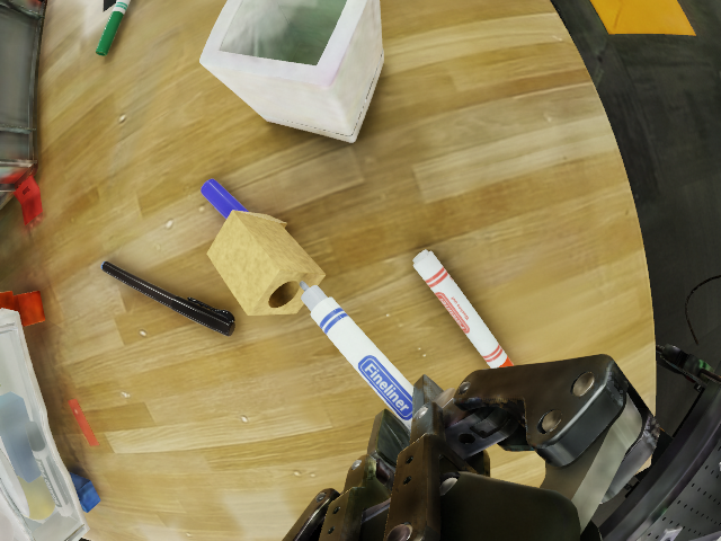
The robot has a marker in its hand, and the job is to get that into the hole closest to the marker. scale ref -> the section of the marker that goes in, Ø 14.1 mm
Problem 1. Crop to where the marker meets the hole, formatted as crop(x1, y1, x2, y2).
crop(220, 230, 360, 370)
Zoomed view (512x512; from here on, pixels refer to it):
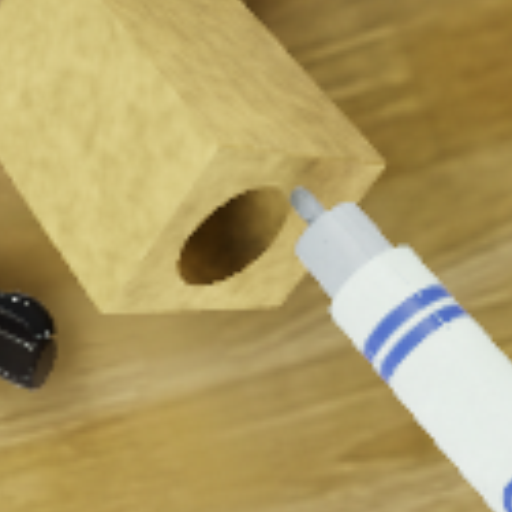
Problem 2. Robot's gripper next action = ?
Swing the marker's back end 4 deg toward the viewer, pivoting on its leading end. Shift the marker 1.07 cm to the left. Then push it straight in.
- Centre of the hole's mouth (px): (234, 237)
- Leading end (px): (293, 190)
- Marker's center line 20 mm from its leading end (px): (380, 293)
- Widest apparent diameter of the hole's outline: 135 px
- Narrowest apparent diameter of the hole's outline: 65 px
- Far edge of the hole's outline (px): (255, 260)
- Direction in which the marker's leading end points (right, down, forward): [-0.65, -0.68, 0.33]
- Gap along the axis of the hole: 0.09 cm
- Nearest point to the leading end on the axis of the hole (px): (238, 241)
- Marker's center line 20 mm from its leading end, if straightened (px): (379, 290)
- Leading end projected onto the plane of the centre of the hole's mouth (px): (290, 186)
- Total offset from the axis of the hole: 1.08 cm
